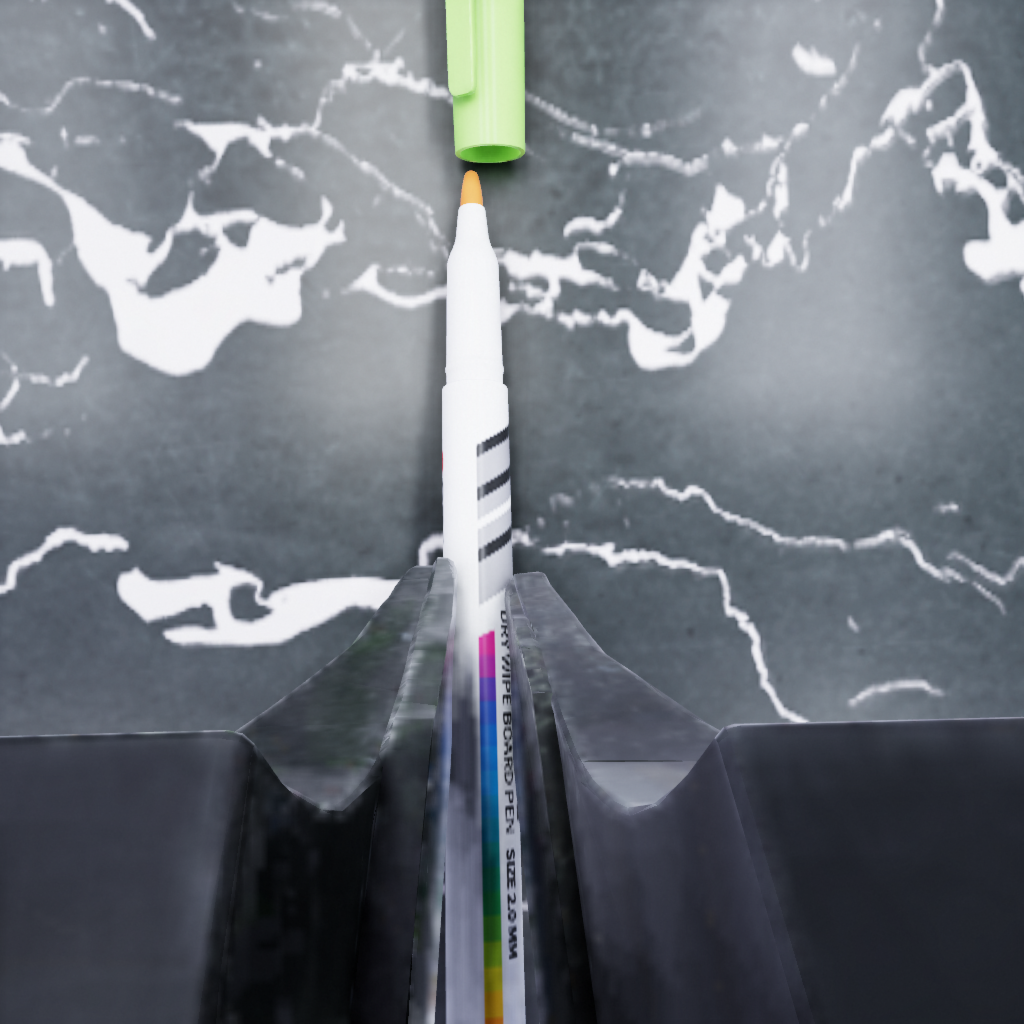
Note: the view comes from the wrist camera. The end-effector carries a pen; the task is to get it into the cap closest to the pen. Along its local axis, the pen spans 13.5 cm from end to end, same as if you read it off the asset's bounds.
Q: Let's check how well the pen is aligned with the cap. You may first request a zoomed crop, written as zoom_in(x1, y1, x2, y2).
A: zoom_in(390, 100, 630, 340)
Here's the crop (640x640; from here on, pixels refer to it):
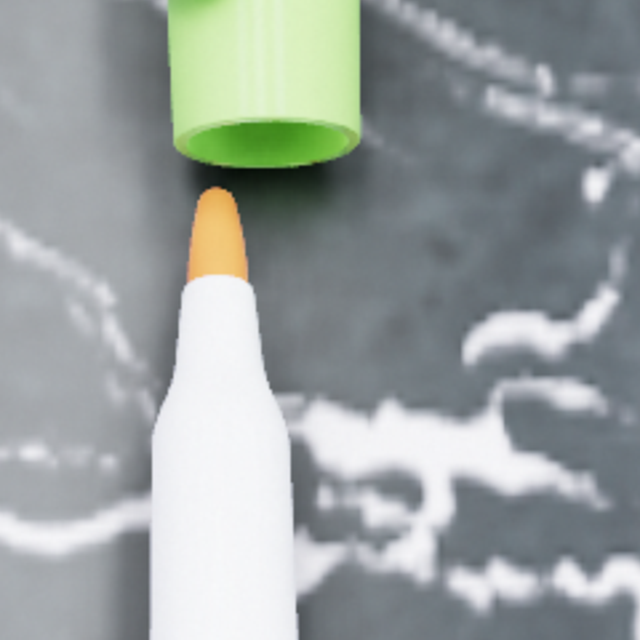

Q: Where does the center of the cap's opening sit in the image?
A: (267, 144)

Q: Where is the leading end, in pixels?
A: (216, 191)

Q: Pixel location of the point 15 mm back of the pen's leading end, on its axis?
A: (220, 427)

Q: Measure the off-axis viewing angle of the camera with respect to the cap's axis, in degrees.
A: 75

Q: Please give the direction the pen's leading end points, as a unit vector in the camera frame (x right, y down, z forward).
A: [-0.02, -0.98, 0.20]

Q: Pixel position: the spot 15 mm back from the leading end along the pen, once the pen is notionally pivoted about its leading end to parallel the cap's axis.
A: (224, 448)

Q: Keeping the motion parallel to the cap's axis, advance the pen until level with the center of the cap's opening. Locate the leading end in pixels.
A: (215, 159)

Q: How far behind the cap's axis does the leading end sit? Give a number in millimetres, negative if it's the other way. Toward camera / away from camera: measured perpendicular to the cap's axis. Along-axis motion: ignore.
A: 3

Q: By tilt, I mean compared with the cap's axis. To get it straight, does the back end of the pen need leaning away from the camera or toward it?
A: Away from the camera

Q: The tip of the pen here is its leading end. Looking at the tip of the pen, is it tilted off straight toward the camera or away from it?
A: Away
